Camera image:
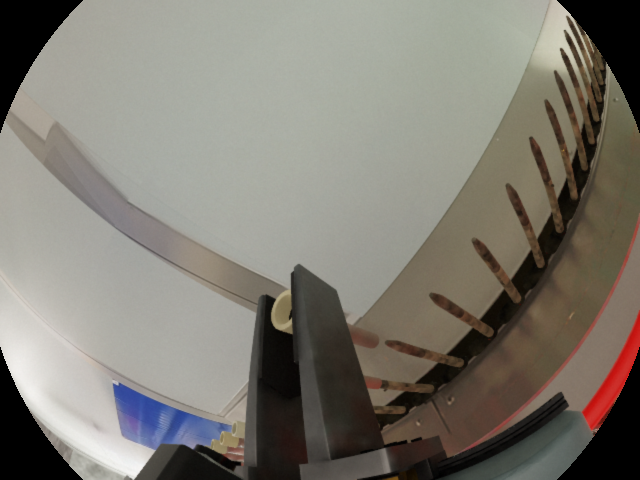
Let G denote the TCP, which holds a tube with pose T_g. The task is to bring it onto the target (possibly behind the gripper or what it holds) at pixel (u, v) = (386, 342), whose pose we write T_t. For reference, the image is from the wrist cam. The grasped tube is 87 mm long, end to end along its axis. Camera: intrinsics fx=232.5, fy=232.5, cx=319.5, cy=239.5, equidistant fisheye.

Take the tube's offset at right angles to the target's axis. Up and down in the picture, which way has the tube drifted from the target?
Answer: Down
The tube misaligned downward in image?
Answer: Yes
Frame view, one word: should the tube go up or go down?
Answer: up
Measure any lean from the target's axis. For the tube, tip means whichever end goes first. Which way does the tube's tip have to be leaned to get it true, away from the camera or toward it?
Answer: Toward
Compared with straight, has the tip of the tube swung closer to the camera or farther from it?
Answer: farther
